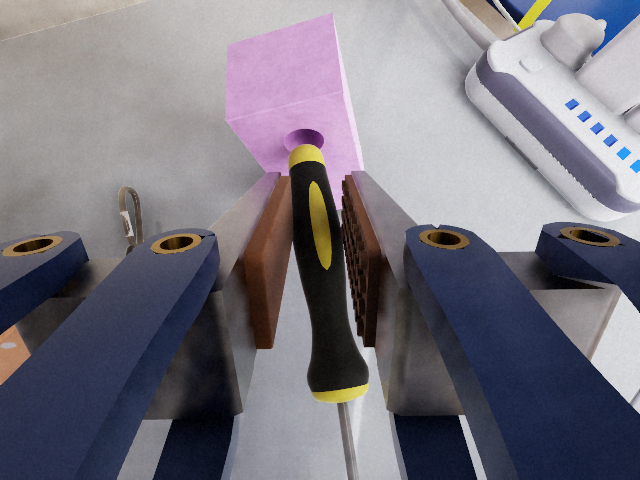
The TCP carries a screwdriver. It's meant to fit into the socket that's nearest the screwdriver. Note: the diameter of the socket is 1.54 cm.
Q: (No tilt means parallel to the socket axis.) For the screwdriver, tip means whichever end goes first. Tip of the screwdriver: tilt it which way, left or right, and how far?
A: 3° to the right
